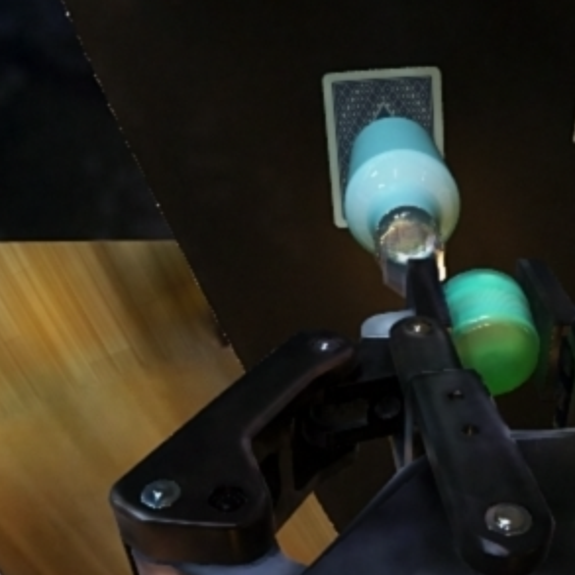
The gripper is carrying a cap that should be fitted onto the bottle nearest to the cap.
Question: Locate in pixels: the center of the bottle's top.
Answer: (413,268)
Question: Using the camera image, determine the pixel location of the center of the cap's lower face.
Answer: (478,311)
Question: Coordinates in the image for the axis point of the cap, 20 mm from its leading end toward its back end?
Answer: (491,358)
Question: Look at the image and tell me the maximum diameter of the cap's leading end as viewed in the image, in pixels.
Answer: 98 px
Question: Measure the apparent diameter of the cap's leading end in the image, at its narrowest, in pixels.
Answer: 81 px
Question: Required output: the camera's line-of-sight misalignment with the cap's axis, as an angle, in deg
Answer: 35°
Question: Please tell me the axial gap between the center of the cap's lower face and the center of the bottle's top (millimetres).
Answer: 38 mm
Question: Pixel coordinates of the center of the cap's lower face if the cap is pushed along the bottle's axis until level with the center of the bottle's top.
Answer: (459,258)
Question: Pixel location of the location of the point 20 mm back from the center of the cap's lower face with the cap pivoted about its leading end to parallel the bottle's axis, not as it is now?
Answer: (491,349)
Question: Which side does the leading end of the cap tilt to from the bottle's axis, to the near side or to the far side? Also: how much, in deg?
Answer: near side, 8°
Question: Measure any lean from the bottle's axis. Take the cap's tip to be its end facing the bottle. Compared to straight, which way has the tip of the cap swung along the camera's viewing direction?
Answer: Toward the camera
